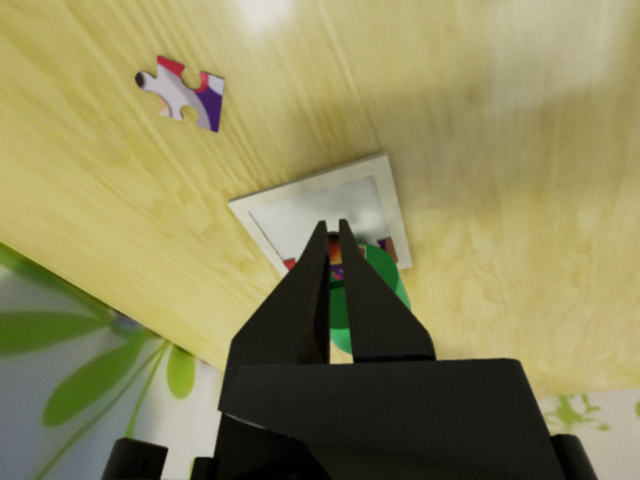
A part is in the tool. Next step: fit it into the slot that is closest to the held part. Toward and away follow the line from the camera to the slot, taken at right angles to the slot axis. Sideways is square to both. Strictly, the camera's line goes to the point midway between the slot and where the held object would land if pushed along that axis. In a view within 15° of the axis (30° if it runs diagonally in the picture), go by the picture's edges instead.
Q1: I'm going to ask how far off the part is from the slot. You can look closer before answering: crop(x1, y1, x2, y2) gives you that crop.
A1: crop(240, 170, 390, 320)
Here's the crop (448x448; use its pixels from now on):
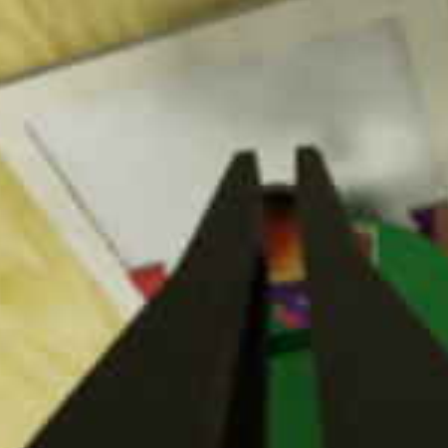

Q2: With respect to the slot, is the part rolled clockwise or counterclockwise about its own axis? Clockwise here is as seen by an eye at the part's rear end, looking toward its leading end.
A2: clockwise

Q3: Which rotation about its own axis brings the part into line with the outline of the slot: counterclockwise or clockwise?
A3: counterclockwise

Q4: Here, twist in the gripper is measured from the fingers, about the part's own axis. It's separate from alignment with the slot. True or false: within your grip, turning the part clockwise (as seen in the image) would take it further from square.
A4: True

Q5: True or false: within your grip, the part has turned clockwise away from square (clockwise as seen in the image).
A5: True

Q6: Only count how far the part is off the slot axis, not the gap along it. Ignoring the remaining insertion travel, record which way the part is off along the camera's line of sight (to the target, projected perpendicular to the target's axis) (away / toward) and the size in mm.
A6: Toward, 4.6 mm

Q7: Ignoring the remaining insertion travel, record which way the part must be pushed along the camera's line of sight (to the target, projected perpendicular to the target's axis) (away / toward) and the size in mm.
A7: Away, 4.6 mm

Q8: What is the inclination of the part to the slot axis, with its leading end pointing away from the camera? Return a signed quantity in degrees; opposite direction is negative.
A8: 16.2
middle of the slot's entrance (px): (320, 334)
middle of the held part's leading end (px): (303, 324)
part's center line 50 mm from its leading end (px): (281, 189)
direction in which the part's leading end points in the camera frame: [0.13, 0.54, 0.83]
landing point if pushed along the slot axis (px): (322, 353)
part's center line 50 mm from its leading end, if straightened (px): (200, 160)
